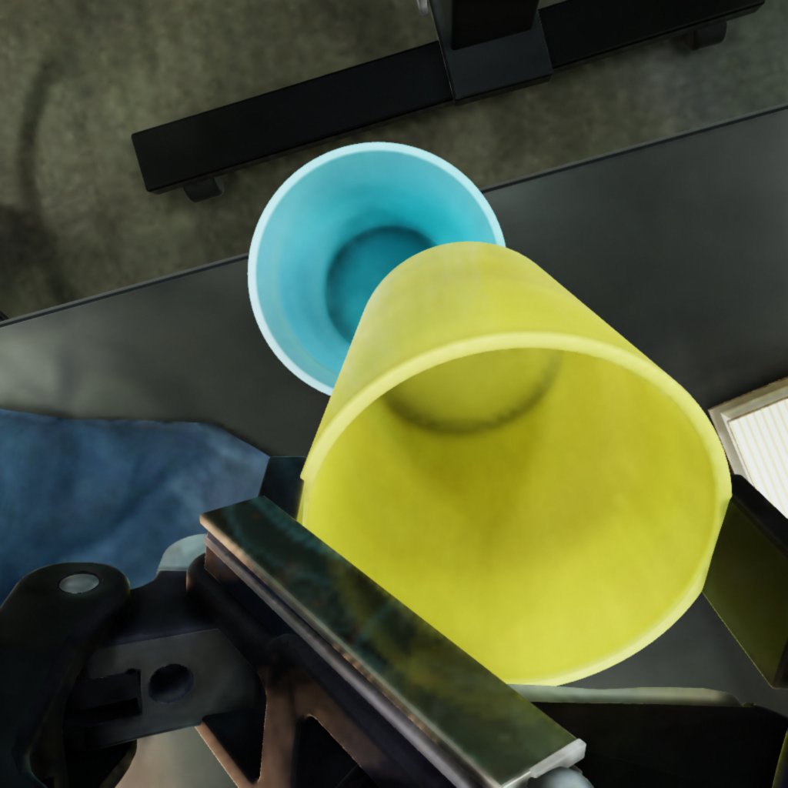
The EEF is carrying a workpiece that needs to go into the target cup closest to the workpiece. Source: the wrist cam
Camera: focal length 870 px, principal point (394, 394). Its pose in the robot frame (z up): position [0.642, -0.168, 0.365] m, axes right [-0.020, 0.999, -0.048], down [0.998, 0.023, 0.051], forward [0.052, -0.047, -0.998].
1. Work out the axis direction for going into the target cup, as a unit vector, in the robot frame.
[0.00, 0.00, -1.00]

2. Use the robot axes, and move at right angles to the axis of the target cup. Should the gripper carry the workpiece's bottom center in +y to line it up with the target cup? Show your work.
Move right ≈ -25.0 mm, along [-0.02, 1.00, 0.00]
Move down in the image ≈ -20.3 mm, along [1.00, 0.02, 0.00]
y: -25.0 × 1.0 + -20.3 × 0.02 = -25.4 mm
So: No

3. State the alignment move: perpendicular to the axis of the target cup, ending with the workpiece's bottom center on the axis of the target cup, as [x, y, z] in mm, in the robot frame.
[-19.8, -25.4, 0.0]

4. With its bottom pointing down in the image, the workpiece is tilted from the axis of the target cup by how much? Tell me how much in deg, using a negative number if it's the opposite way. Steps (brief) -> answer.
Bottom at (463, 341)
50 mm back along its center line: (487, 438)
If it were straight, that would be at (471, 339)
The difference has a component of 100.6 px down in the image
At about 4.76 px/mm, that's 100.6 / 4.76 = 21.1 mm
Its tail end leans asin(21.1 / 50) = 25° that way, so its bottom points up in the image
So: -25

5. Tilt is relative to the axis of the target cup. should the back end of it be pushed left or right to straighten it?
left

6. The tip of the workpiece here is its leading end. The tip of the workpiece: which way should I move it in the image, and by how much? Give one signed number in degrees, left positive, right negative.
-4°

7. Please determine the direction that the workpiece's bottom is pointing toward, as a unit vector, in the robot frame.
[-0.42, -0.08, -0.90]

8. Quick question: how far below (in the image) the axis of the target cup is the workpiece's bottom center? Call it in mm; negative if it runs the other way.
20.3

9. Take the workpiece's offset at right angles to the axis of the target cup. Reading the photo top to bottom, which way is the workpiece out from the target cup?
Toward the bottom

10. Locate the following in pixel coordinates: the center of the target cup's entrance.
(376, 274)

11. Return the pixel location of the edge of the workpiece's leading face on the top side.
(469, 239)

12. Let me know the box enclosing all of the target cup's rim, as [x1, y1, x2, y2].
[256, 150, 499, 396]

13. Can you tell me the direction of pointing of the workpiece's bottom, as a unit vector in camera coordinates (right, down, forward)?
[-0.03, -0.47, 0.88]

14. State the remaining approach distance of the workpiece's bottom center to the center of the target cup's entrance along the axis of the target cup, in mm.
Unclear from nearly end-on: about 23 to 51 mm. A side view would settle it.

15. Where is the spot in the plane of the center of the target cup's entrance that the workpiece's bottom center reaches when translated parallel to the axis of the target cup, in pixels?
(460, 342)
